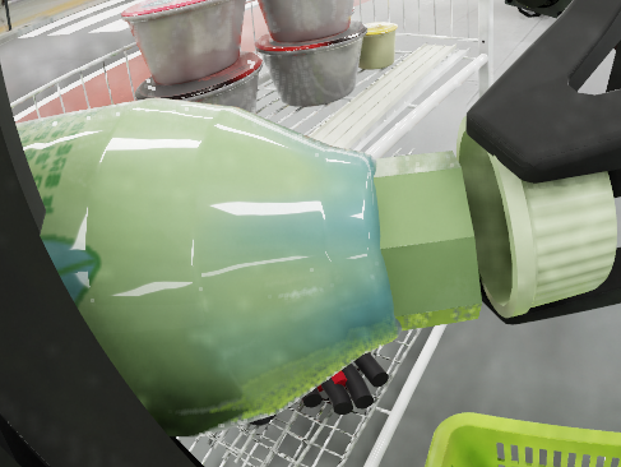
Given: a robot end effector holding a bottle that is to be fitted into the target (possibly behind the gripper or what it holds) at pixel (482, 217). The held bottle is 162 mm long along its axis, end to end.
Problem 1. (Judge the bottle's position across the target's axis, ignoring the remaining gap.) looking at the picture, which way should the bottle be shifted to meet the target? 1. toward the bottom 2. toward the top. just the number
2
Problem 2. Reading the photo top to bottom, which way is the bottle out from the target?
Toward the bottom
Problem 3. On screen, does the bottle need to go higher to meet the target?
Yes
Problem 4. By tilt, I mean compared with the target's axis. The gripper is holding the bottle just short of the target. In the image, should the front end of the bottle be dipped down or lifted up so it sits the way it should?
up
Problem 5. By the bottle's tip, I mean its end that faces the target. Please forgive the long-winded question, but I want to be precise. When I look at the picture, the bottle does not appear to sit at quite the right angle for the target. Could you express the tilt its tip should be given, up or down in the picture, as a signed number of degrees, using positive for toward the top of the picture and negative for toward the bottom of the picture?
+3°
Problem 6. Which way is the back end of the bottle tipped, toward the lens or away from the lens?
Away from the lens
